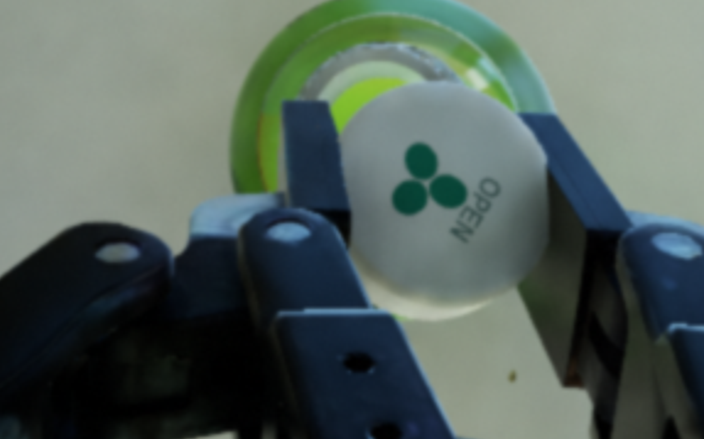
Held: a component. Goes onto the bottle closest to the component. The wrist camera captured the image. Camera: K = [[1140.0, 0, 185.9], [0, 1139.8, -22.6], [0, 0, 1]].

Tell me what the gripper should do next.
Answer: Tilt the component's rear end 10° to the left and 10° toward the bottom of the picture, pivoting on its lower end. Shift the component 6 mm to the left and 13 mm toward the top of the picture. Then guide it straight on.
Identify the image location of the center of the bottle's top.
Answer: (378,127)
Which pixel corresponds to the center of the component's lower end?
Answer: (419,212)
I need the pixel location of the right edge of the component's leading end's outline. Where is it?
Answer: (524,216)
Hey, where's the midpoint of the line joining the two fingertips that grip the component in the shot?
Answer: (413,168)
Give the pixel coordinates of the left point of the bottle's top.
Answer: (296,128)
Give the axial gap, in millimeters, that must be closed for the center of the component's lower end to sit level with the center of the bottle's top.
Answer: Can't tell exactly from nearly end-on: probably 2 to 21 mm. A look from the side would help.
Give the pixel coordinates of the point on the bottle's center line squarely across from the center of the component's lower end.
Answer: (376,123)
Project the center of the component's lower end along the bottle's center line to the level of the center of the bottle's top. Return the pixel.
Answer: (419,212)
